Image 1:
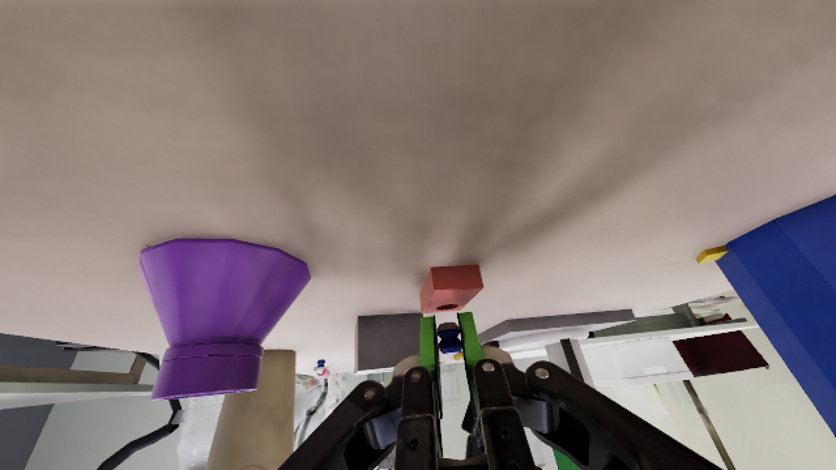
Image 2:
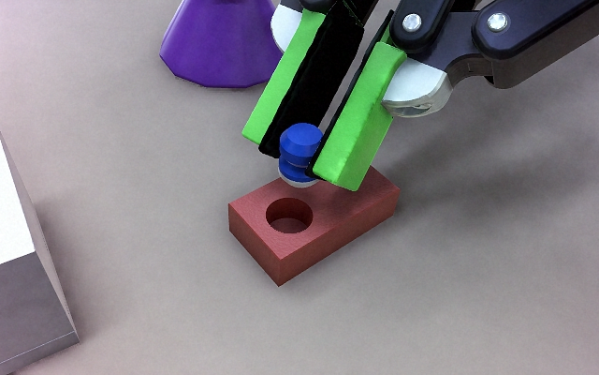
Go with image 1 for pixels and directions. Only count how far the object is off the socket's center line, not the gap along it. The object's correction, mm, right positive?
1 mm

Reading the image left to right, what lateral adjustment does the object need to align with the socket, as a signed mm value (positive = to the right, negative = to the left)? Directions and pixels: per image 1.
+1 mm

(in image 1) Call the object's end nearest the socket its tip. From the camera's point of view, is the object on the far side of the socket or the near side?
The near side

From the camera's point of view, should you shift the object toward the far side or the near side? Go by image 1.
The far side
